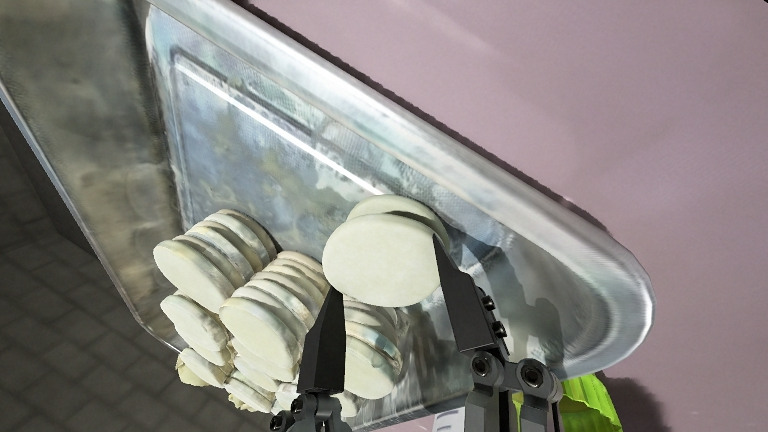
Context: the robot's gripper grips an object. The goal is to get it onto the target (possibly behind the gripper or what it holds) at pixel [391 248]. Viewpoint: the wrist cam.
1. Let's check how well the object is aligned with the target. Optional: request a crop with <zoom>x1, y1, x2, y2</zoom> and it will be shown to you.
<zoom>270, 160, 500, 390</zoom>
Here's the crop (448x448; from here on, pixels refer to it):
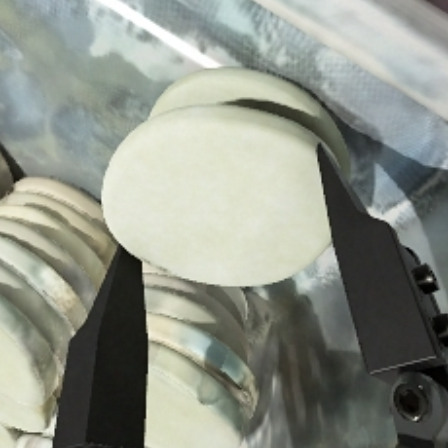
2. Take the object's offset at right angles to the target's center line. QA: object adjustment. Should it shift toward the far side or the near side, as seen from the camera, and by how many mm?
Far side, 2 mm
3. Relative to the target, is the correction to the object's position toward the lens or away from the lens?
Away from the lens
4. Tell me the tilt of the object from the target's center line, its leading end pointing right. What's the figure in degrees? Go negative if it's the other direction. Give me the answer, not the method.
-15
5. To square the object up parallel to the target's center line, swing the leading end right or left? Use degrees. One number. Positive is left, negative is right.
-15
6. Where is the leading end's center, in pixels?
(223, 195)
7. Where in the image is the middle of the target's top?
(236, 172)
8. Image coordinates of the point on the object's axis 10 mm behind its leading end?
(221, 219)
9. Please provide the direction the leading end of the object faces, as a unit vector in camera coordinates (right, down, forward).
[0.06, -0.55, 0.83]
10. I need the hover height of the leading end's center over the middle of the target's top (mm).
15
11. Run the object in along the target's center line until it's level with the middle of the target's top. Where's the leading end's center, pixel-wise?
(237, 168)
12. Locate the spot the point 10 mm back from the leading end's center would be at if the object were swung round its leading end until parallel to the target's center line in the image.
(212, 217)
